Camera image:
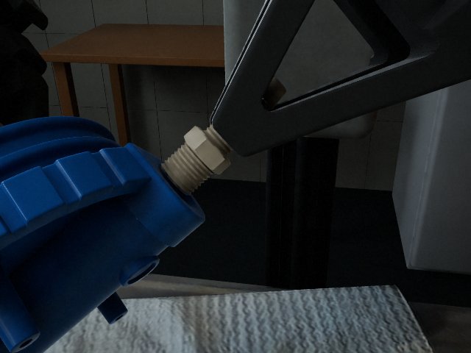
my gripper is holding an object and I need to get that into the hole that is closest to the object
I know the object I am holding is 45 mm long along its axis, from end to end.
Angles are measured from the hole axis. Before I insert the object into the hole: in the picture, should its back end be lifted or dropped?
Dropped
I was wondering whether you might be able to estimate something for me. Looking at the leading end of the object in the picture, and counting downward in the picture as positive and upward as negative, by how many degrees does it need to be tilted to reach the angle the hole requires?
-2°
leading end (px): (174, 180)
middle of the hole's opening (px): (177, 186)
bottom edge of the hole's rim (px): (195, 207)
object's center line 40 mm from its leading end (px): (269, 93)
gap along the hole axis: 0.8 mm
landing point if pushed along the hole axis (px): (172, 182)
